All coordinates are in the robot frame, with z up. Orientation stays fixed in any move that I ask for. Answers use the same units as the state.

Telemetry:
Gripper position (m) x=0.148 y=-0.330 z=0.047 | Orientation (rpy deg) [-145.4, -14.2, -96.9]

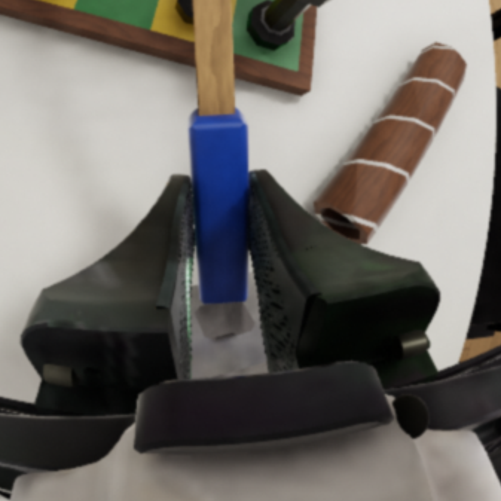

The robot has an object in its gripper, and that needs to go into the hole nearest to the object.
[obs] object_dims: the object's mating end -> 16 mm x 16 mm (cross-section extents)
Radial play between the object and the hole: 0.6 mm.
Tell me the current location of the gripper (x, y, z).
x=0.148 y=-0.330 z=0.047
